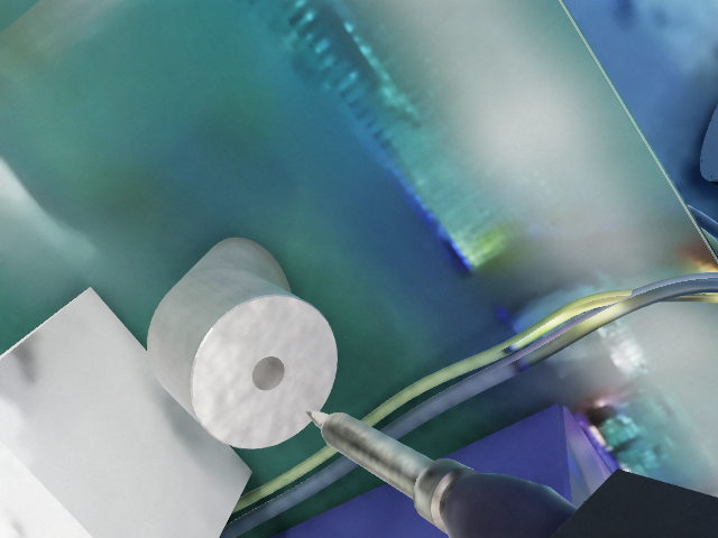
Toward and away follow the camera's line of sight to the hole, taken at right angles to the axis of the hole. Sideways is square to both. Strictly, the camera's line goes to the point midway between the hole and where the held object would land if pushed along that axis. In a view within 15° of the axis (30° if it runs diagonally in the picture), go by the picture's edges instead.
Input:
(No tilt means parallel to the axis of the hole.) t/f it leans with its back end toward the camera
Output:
true
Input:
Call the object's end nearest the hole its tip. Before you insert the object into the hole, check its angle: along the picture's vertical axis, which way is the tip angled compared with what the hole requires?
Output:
Down
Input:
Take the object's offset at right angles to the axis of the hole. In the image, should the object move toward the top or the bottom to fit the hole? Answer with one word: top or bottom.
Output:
top
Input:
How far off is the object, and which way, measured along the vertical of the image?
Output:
2 mm toward the bottom
